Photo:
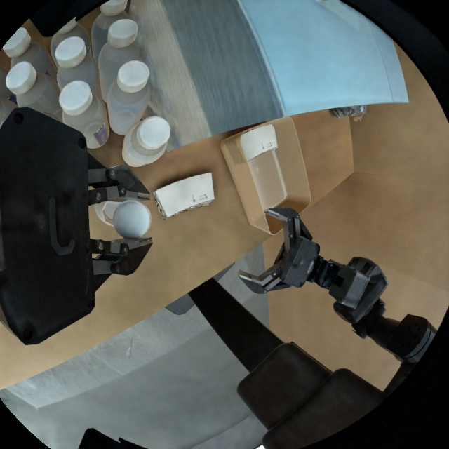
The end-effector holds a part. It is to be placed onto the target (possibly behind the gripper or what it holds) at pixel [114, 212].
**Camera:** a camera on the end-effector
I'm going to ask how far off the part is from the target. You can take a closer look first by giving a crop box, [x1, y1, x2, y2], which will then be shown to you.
[80, 170, 180, 270]
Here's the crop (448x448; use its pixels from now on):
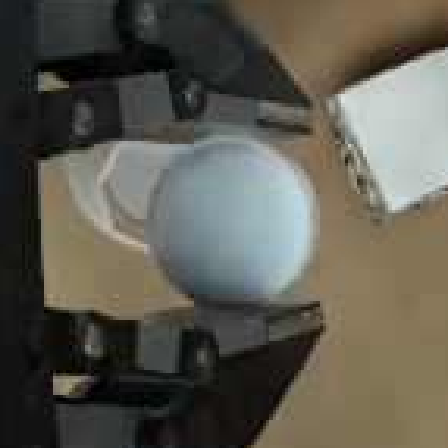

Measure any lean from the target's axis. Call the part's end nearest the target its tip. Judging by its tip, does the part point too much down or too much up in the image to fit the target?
down

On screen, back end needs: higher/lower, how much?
Lower, 13.6°

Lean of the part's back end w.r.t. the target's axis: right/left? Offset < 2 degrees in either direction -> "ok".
left

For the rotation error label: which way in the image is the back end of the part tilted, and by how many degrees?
Left, 10.3°

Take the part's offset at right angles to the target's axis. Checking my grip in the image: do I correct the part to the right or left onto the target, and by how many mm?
Left, 16.8 mm

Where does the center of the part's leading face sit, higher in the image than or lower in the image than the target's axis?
lower

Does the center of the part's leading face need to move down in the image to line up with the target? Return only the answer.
no
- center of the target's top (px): (155, 192)
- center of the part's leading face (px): (239, 222)
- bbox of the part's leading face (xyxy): [162, 140, 318, 304]
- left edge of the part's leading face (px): (162, 233)
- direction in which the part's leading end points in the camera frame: [-0.33, -0.03, 0.94]
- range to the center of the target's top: 19.4 cm

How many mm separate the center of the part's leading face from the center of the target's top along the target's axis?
Unclear from nearly end-on: probably 9 to 30 mm. A side view would settle it.
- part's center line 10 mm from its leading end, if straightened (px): (243, 233)
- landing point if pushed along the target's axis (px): (233, 204)
